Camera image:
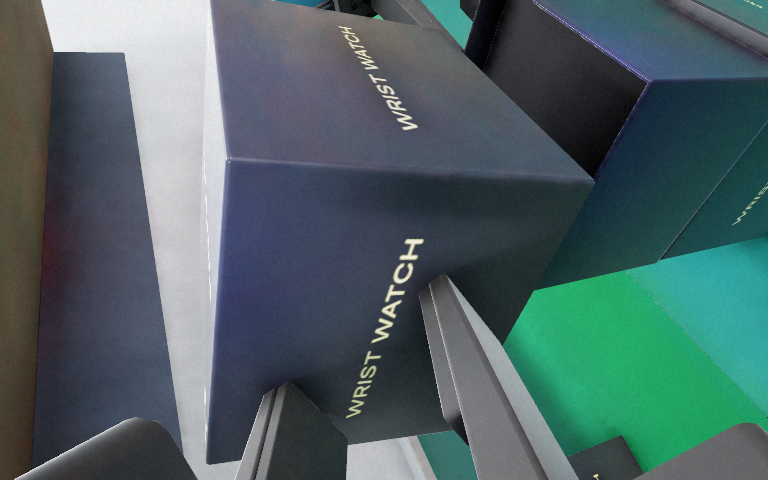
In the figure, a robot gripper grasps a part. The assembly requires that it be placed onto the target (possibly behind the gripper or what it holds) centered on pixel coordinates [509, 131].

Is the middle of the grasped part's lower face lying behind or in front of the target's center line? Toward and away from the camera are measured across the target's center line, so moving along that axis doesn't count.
in front
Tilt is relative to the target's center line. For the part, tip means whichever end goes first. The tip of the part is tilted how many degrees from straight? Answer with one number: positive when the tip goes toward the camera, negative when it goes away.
+3°
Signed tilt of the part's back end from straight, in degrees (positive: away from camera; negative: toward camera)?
+3°
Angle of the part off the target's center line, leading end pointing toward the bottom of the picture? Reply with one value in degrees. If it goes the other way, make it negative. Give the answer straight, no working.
8
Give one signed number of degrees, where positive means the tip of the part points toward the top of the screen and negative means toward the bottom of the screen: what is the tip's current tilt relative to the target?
-8
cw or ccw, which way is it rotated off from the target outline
ccw
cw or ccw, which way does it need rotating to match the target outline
cw
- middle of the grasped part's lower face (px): (446, 222)
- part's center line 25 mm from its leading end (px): (373, 221)
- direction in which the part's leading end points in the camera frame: [0.93, 0.01, 0.36]
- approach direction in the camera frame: [0.91, -0.14, 0.40]
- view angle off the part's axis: 62 degrees
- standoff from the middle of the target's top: 42 mm
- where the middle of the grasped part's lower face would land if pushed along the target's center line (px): (548, 207)
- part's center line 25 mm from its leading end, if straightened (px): (375, 233)
